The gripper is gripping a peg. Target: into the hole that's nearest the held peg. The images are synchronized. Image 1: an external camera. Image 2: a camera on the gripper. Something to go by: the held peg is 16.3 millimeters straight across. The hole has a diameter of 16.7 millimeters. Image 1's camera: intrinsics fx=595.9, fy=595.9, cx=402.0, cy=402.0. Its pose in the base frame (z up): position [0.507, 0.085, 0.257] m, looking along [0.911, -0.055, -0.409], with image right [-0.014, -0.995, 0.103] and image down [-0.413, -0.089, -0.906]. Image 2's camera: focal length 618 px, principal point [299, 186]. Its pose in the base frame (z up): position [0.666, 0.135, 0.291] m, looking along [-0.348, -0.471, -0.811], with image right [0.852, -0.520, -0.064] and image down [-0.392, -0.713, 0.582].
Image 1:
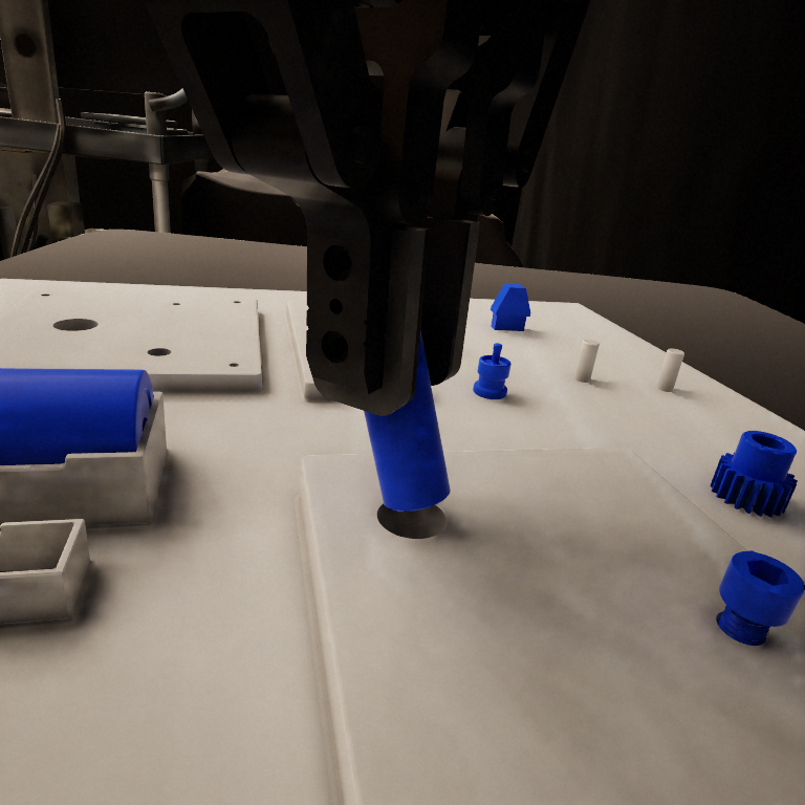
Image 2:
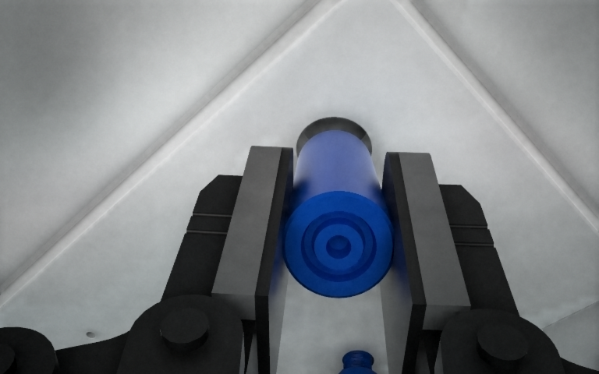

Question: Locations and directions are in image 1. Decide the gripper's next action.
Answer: Tilt the peg's rear end 18° right and 10° toward the camera, pivoting on its leading end. Move the peg 1 mm left. Then push it straight in.
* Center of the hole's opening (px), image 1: [412, 516]
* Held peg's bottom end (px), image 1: [417, 497]
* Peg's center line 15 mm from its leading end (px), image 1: [405, 438]
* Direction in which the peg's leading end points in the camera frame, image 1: [0.19, 0.96, 0.22]
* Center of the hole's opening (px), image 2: [334, 150]
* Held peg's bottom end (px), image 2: [334, 166]
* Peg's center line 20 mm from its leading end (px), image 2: [335, 191]
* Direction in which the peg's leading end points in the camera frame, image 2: [0.04, -0.27, 0.96]
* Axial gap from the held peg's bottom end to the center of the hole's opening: 6 mm
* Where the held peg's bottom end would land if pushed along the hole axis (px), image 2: [334, 152]
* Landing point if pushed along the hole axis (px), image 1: [414, 517]
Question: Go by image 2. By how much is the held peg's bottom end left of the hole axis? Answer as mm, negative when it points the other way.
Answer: 0
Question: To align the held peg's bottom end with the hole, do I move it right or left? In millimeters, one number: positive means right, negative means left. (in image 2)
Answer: 0
